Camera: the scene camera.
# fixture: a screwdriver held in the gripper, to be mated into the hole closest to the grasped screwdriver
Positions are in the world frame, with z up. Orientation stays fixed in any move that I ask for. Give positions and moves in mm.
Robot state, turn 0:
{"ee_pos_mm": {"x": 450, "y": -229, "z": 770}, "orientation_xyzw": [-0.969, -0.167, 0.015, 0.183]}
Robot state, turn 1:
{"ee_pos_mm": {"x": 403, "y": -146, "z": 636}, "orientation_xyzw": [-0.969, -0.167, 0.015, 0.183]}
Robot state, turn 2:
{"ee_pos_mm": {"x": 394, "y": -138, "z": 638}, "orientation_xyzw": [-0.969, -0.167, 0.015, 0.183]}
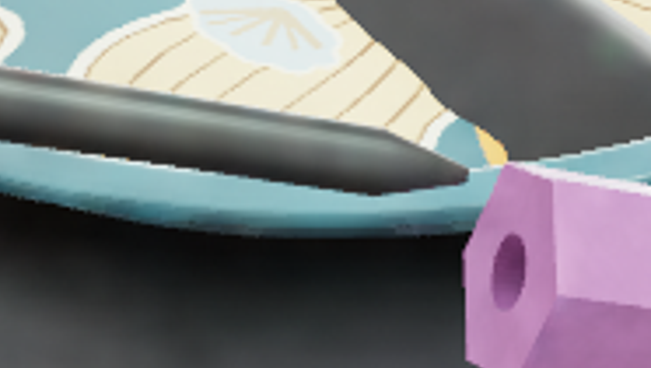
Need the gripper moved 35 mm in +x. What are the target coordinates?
{"x": 429, "y": -138, "z": 638}

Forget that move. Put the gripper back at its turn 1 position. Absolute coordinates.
{"x": 403, "y": -146, "z": 636}
